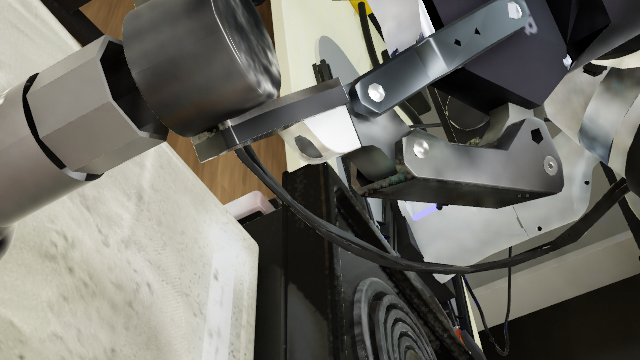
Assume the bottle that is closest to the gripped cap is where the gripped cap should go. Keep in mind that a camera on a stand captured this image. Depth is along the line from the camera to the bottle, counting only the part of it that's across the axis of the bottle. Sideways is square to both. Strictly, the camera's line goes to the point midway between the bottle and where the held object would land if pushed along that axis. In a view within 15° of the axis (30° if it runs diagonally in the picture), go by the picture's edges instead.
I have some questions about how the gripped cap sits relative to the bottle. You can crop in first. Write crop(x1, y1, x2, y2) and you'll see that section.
crop(60, 0, 310, 250)
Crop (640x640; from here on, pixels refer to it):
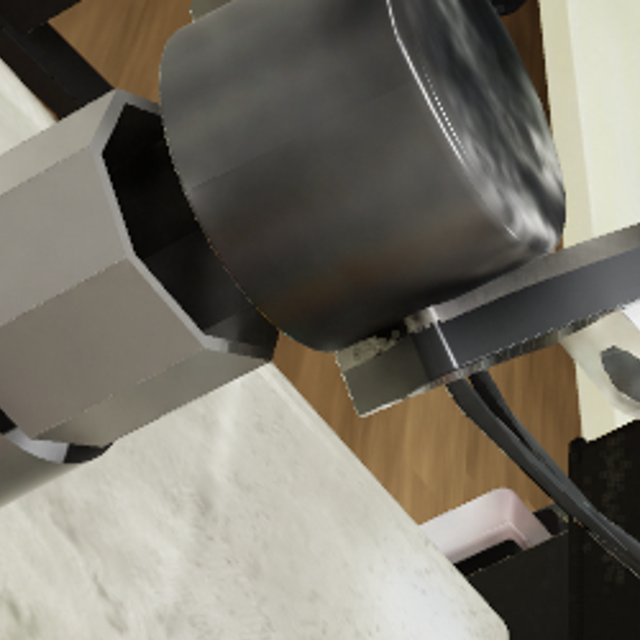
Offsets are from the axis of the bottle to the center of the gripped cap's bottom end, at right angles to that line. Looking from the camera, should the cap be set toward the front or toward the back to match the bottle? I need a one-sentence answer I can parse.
It should be set toward the front.
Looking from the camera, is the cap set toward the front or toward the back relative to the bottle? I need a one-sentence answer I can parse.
It is set toward the back.
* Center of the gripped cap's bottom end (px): x=264, y=191
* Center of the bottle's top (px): x=195, y=226
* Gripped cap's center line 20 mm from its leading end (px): x=447, y=104
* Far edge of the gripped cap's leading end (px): x=322, y=159
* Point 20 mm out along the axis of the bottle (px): x=371, y=131
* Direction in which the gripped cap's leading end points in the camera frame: [-0.89, 0.36, 0.27]
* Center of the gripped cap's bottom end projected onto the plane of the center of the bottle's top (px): x=211, y=219
